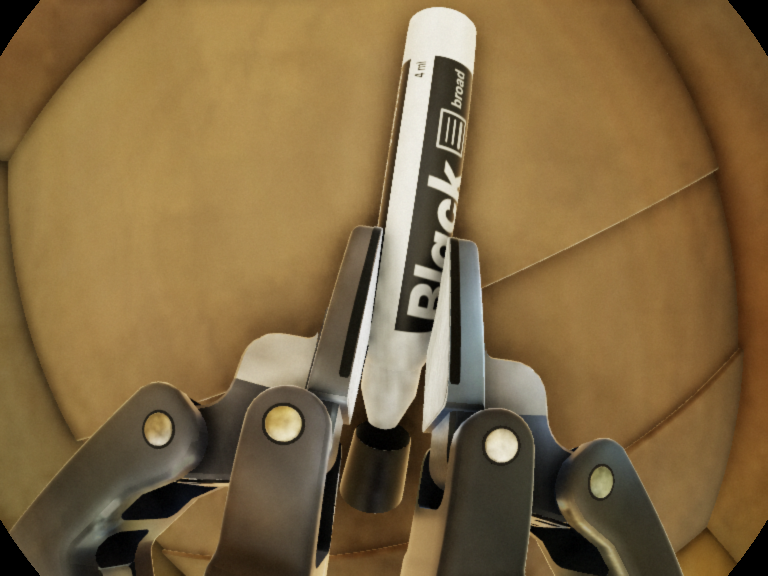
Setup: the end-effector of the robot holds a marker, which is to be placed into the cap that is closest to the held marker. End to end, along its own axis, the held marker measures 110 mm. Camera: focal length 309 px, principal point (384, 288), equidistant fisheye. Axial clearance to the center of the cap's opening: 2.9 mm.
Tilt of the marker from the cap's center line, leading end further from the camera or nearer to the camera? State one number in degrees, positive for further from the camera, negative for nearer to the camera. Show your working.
If it were straight, the marker would be seen about 58° from end-on
It's seen about 57° from end-on
Its rear end leans 58 - 57 = 1° nearer to the camera, so its leading end points further from the camera
Answer: 1
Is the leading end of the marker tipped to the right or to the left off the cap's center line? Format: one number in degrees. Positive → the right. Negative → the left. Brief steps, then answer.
Leading end at (382, 420)
50 mm back along its center line: (414, 232)
If it were straight, that would be at (416, 233)
The difference has a component of 2.0 px to the left
At about 4.25 px/mm, that's 2.0 / 4.25 = 0.5 mm
Its rear end leans asin(0.5 / 50) = 1° that way, so its leading end points to the right
Answer: 1
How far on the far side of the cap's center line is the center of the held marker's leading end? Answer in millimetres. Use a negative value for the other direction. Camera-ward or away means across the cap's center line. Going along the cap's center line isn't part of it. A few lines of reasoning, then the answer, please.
Leading end at (382, 420), cap at (382, 435)
Gap along the axis ≈ 2.9 mm
Pushed straight in, it lands at (381, 429)
Its miss has a component of 5.1 px further from the camera
Scale that way ≈ 1.97 px/mm
Offset = 5.1 / 1.97 = 2.6 mm
Answer: 2.6
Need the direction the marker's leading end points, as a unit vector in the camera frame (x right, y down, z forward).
[-0.15, 0.98, 0.15]
